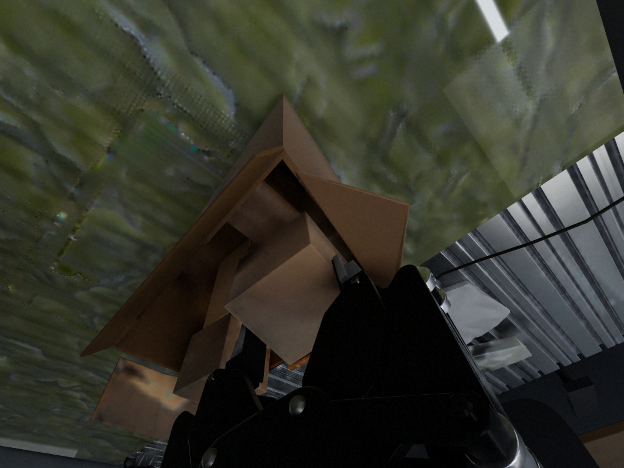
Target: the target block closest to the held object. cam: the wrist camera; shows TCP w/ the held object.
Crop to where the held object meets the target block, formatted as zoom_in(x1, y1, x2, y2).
zoom_in(130, 40, 420, 330)
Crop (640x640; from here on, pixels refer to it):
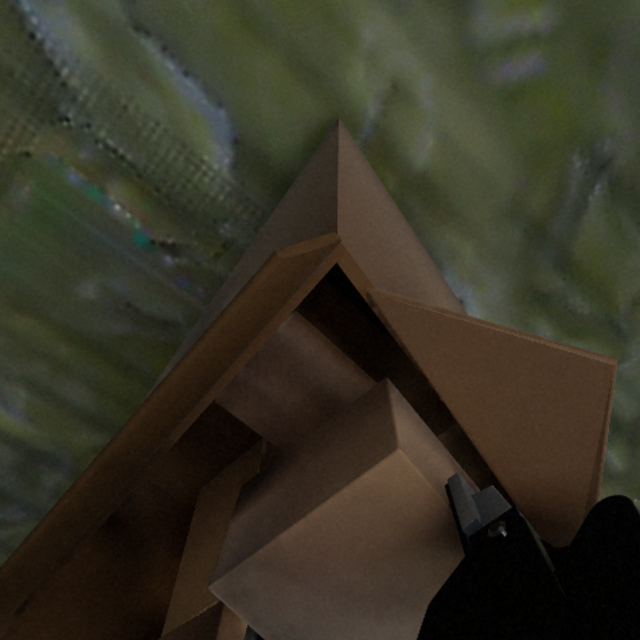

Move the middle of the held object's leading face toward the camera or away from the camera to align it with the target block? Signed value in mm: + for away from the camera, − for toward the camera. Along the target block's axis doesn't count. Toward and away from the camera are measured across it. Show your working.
Leading end at (368, 494), target block at (295, 392)
Gap along the axis ≈ 74.6 mm
Pushed straight on, it lands at (362, 376)
Its miss has a component of 18.8 px toward the camera
Scale that way ≈ 1.97 px/mm
Offset = 18.8 / 1.97 = 9.5 mm
Answer: 9.5

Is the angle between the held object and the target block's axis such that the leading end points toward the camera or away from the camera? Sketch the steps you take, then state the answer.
Leading end at (368, 494)
50 mm back along its center line: (373, 584)
If it were straight, that would be at (374, 618)
The difference has a component of 29.6 px toward the camera
At about 2.43 px/mm, that's 29.6 / 2.43 = 12.2 mm
Its tail end leans asin(12.2 / 50) = 14° that way, so its leading end points away from the camera
Answer: Away

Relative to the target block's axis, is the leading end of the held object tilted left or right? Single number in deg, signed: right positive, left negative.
1

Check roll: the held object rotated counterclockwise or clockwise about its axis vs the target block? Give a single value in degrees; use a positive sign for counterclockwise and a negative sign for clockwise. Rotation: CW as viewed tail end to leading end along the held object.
-5

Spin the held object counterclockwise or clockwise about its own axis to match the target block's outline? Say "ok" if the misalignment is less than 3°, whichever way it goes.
Counterclockwise
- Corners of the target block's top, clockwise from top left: (201, 393), (295, 308), (387, 391), (296, 463)
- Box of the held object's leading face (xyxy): [240, 375, 489, 596]
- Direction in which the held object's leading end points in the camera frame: [-0.08, -0.38, 0.92]
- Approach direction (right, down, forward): [-0.08, -0.59, 0.80]
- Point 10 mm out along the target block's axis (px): (294, 405)
